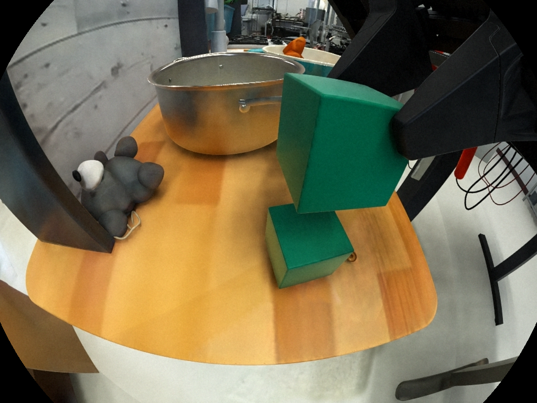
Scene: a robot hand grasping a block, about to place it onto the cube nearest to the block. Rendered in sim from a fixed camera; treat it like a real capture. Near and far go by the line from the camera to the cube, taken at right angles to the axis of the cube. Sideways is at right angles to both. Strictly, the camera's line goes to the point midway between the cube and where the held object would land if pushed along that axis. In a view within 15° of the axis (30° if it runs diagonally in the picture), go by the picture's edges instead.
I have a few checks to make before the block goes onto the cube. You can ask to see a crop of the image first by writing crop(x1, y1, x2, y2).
crop(150, 0, 480, 330)
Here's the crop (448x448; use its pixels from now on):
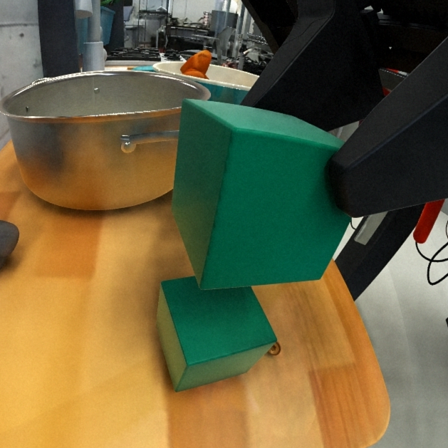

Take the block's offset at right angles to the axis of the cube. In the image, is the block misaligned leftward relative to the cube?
Yes

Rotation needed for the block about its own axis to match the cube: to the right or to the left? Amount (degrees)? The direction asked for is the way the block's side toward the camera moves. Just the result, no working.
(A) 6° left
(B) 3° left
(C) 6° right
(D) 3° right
C

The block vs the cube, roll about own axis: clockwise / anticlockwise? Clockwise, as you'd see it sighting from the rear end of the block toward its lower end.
clockwise

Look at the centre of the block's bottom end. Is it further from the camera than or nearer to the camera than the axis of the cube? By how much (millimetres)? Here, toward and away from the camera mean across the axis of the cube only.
further, 1.9 mm

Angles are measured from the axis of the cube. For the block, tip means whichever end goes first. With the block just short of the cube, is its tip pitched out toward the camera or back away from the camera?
Out toward the camera

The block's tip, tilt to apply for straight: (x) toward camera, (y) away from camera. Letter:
y

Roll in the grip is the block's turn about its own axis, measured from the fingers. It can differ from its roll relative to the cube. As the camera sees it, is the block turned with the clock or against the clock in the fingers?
with

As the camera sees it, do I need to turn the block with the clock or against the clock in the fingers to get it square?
against

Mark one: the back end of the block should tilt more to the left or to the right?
right

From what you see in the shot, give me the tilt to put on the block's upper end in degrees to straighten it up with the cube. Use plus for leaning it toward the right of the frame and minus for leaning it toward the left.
4°
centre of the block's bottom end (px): (242, 242)
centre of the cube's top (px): (219, 310)
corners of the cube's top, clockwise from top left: (160, 279), (242, 267), (279, 340), (186, 366)
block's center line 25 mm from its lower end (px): (269, 139)
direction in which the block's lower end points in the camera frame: [-0.07, 0.73, 0.68]
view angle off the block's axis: 57°
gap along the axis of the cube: 26.3 mm
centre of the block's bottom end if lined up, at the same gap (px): (245, 249)
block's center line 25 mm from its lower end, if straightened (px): (275, 145)
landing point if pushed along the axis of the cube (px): (217, 303)
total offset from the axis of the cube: 2.3 mm
